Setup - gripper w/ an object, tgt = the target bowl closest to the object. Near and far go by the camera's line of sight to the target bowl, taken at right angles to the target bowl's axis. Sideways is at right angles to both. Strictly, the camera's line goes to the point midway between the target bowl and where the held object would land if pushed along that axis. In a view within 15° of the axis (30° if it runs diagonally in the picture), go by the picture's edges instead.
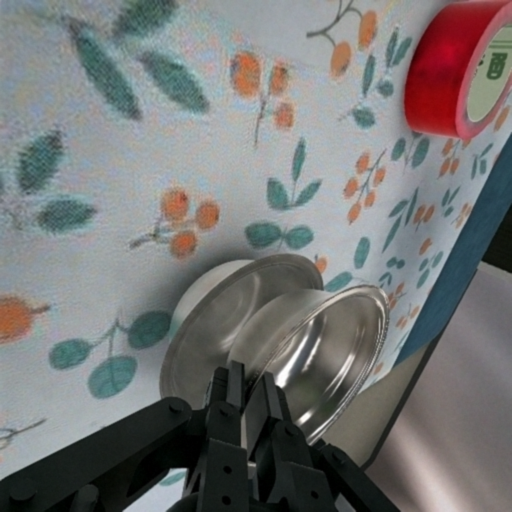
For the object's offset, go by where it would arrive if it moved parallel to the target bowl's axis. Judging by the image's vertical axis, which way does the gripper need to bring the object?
Down
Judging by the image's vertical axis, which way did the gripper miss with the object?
Up
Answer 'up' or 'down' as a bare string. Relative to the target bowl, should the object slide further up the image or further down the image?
down
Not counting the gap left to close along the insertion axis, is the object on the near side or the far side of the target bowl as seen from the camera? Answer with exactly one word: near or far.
far
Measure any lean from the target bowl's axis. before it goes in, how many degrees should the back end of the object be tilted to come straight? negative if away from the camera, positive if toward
-2°
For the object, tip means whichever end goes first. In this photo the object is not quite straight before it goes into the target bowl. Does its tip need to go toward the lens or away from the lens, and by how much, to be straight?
Toward the lens, 2°
